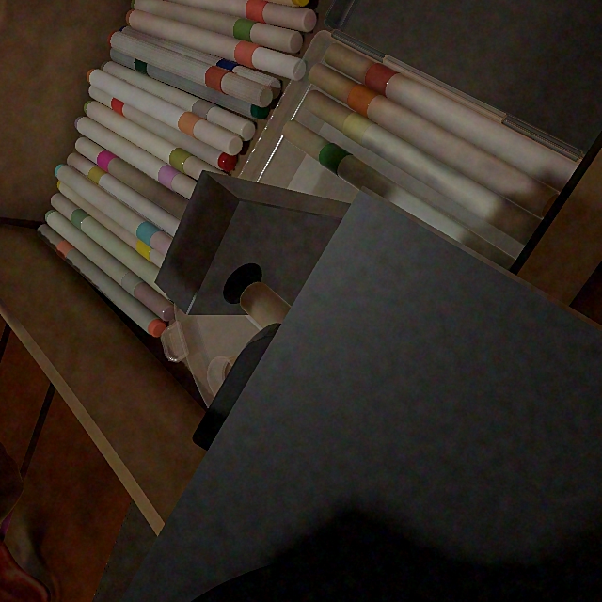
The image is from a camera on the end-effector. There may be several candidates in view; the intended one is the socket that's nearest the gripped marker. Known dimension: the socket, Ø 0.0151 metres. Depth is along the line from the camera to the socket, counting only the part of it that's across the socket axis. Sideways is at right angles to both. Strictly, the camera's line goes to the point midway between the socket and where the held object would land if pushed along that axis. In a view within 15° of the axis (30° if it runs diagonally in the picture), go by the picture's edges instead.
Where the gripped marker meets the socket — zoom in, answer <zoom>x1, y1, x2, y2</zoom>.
<zoom>170, 220, 310, 360</zoom>
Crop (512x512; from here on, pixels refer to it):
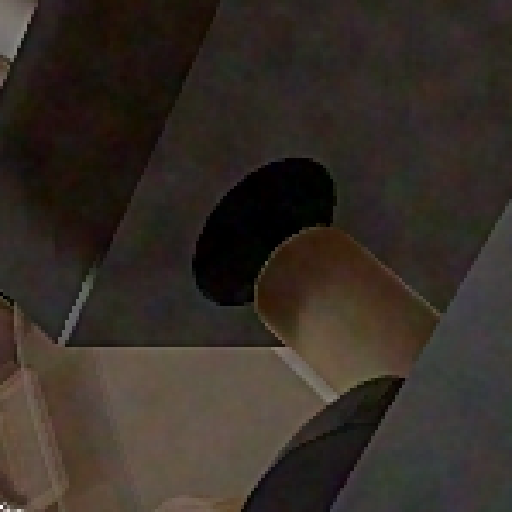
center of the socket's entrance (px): [265, 232]
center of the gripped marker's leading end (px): [299, 272]
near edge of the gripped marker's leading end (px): [270, 247]
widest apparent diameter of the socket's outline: 177 px
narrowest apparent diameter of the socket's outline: 107 px
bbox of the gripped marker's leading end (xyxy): [249, 220, 347, 323]
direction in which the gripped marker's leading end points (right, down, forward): [-0.63, -0.54, 0.56]
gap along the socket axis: 13 mm
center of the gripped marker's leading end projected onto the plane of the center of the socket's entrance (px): [207, 190]
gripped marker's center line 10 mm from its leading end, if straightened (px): [376, 343]

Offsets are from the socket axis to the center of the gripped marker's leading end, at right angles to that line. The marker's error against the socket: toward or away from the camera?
Toward
